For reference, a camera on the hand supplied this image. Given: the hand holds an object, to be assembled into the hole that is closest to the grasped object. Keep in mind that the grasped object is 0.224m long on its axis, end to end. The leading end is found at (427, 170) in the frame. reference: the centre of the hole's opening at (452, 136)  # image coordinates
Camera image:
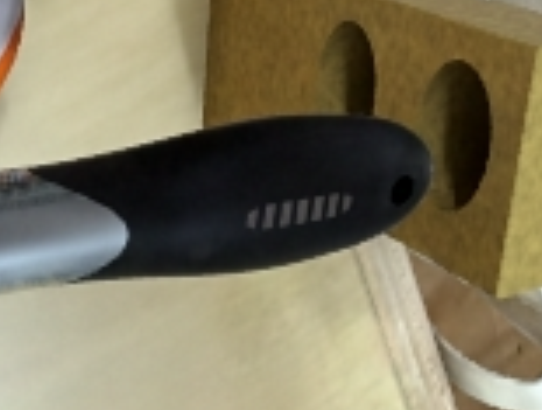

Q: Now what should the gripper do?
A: Shift the object 6.4 mm up in the image and 1.7 mm towards the camera. Then push it straight in.
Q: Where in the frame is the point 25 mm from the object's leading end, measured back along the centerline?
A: (338, 184)
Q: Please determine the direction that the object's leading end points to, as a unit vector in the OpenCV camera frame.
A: [0.75, -0.08, 0.65]
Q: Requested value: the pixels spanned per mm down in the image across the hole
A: 4.6
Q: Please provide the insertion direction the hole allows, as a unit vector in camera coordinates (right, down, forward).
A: [0.77, -0.08, 0.63]
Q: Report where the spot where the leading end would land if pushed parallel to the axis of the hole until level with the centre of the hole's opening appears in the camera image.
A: (450, 166)
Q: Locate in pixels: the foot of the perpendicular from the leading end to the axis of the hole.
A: (429, 139)
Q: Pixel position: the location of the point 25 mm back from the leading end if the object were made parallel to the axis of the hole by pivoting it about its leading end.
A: (335, 184)
